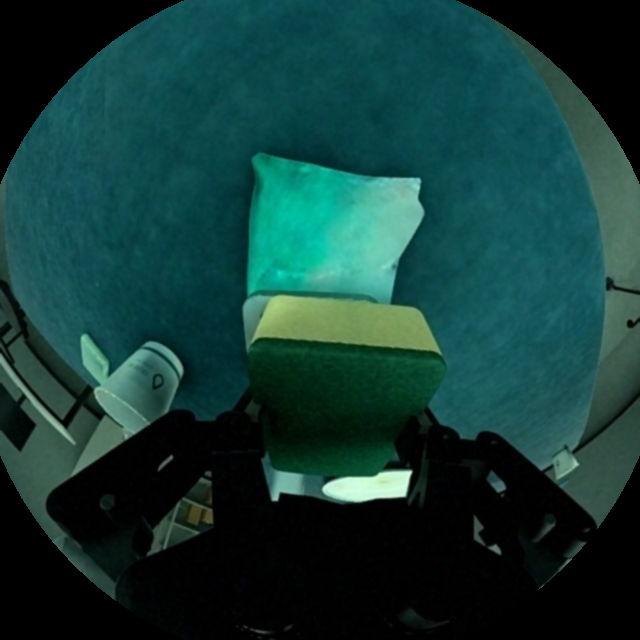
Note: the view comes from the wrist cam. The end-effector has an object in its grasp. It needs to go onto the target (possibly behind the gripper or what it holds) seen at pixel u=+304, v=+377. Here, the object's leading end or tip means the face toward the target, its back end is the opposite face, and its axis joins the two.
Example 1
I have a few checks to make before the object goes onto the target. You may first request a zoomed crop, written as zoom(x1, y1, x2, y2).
zoom(180, 170, 500, 490)
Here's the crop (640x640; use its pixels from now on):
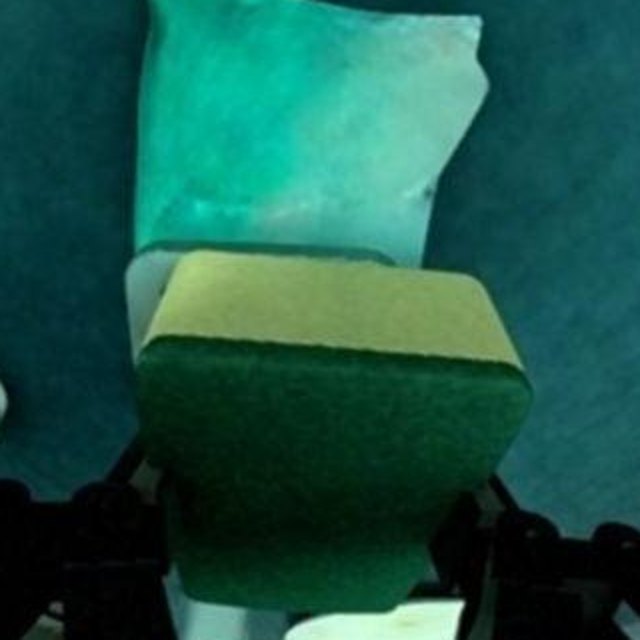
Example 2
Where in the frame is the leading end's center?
[311, 435]
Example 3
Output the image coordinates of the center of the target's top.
[249, 414]
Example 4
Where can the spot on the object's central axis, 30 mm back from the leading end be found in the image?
[307, 535]
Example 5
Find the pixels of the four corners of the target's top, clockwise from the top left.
[104, 240], [411, 266], [342, 515], [154, 494]
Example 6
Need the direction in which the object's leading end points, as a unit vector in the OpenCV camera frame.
[0.07, -0.56, 0.83]
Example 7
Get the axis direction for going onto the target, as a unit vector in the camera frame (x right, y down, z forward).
[0.08, -0.56, 0.82]
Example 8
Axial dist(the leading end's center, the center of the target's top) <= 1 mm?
No
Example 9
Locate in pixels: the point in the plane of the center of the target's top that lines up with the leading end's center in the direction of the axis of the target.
[312, 408]
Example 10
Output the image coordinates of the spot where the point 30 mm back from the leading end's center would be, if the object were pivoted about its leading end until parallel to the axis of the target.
[306, 535]
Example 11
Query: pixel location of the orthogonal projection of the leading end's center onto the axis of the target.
[244, 440]
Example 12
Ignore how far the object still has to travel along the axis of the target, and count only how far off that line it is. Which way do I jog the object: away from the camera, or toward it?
away
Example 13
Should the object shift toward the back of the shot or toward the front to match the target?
Toward the back
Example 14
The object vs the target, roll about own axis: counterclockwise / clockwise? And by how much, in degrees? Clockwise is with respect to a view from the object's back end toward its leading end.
0°
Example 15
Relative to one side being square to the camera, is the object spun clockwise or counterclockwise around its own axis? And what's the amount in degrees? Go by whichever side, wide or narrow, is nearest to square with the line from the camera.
Clockwise, 5°
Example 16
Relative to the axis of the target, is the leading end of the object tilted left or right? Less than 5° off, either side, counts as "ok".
ok
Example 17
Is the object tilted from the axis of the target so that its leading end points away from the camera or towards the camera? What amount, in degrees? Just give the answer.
0°
